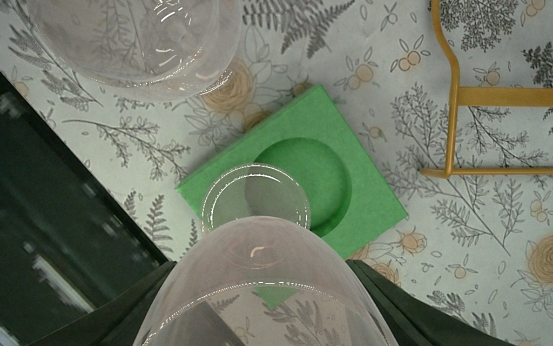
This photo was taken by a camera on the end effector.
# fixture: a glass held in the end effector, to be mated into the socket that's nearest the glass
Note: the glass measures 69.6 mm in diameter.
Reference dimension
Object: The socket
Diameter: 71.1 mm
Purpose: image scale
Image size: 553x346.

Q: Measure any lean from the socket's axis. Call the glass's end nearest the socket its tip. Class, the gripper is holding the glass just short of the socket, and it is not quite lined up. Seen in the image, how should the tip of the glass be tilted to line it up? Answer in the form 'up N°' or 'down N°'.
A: up 7°

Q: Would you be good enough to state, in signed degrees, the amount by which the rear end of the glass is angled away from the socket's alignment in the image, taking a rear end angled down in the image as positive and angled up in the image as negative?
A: -7°

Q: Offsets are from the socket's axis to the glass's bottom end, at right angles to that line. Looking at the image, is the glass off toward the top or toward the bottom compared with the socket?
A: It's off toward the bottom of the image.

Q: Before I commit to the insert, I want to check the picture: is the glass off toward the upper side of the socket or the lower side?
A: It's off toward the lower side in the picture.

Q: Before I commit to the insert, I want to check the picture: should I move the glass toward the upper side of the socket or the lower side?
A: Move it toward the upper side in the picture.

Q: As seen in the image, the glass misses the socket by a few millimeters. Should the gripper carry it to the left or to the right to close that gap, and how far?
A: To the right, 28.6 mm

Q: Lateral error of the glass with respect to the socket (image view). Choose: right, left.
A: Left
